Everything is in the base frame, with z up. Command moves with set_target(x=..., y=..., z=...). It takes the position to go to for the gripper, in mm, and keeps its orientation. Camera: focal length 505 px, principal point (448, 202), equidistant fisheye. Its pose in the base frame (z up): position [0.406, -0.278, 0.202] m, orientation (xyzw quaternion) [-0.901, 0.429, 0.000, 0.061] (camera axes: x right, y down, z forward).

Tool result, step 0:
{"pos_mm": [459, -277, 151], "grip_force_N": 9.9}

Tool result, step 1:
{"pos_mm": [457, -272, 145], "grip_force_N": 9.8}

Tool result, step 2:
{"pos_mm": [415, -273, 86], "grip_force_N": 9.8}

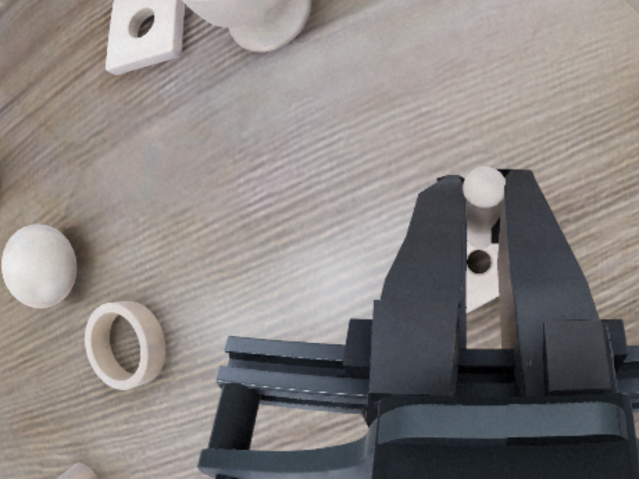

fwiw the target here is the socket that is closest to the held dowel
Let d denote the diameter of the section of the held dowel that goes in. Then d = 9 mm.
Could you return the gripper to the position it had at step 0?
set_target(x=459, y=-277, z=151)
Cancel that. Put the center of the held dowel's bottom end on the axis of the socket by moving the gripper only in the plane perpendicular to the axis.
set_target(x=408, y=-278, z=86)
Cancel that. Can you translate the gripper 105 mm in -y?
set_target(x=415, y=-378, z=86)
